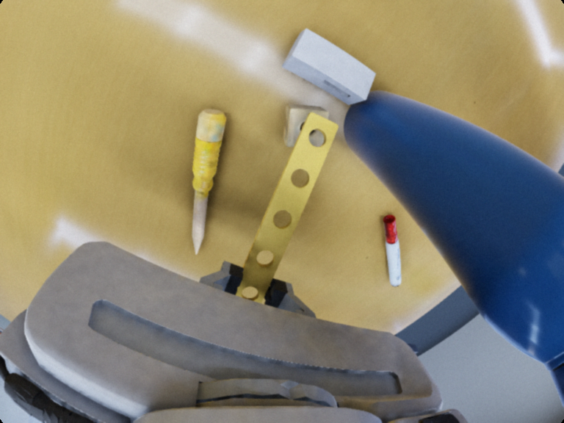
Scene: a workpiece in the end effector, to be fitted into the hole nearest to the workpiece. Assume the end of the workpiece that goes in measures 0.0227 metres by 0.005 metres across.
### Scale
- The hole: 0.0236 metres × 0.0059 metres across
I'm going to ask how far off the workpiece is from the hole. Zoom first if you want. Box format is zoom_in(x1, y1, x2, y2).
zoom_in(200, 40, 420, 260)
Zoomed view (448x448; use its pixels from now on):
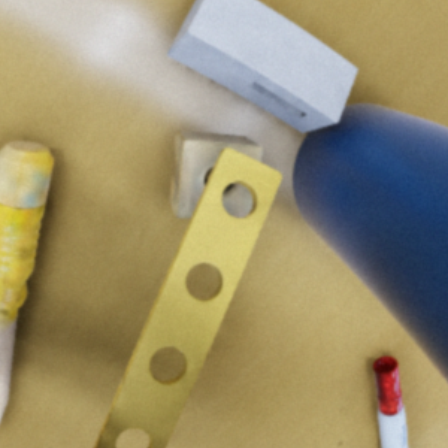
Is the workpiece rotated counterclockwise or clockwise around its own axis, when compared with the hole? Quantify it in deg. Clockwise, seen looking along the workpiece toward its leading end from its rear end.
counterclockwise, 7 degrees
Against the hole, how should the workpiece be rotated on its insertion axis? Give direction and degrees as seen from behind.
Clockwise 7°
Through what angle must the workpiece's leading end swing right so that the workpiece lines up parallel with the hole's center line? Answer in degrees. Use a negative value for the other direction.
-1
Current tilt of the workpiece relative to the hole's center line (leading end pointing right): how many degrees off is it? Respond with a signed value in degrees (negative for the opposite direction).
+1
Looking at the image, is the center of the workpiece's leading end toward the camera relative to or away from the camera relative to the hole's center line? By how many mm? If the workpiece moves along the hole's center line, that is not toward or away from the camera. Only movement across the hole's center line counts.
toward, 6.3 mm
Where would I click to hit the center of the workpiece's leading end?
(254, 160)
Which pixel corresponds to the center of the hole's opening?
(278, 100)
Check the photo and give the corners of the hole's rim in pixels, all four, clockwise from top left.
(247, 86), (254, 81), (307, 115), (299, 117)
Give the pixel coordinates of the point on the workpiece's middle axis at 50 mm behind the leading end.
(195, 292)
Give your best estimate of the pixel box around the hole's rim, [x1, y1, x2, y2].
[247, 81, 307, 117]
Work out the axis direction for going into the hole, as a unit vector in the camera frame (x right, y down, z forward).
[0.39, -0.91, -0.10]
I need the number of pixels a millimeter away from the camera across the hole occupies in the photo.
1.1
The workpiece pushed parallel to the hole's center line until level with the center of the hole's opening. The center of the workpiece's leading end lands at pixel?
(282, 93)
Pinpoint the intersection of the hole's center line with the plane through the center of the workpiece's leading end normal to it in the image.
(250, 164)
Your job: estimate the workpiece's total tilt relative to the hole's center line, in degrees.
1 degree
